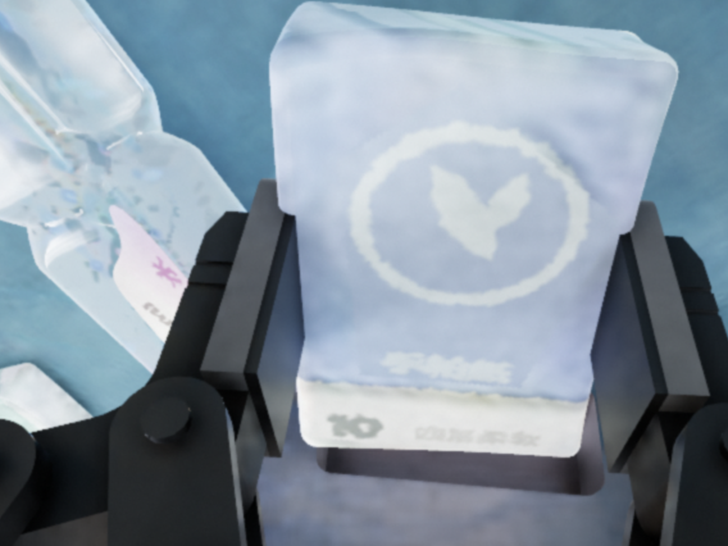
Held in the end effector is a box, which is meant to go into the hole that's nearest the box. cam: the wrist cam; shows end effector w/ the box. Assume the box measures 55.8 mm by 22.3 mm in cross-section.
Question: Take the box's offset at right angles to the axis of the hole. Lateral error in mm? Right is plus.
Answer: -4.4 mm
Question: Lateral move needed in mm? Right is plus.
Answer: 4.4 mm
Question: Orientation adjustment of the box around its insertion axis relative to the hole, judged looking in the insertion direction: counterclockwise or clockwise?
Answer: clockwise
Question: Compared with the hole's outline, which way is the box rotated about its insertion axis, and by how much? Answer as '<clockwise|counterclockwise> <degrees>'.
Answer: counterclockwise 2
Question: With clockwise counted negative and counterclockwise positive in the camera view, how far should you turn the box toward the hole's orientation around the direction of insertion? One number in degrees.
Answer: -2°
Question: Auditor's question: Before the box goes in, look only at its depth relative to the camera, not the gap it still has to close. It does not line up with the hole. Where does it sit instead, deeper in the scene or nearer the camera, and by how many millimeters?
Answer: Nearer the camera, 2.7 mm
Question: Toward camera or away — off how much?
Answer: 2.7 mm toward the camera.
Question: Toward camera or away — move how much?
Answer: 2.7 mm away from the camera.
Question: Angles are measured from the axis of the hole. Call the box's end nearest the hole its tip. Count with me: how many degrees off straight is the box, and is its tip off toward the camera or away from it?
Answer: 6 degrees, toward the camera.
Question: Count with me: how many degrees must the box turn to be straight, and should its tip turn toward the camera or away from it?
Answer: 6 degrees, away from the camera.
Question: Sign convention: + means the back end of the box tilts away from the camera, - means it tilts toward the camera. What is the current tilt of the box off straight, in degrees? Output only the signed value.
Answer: +6
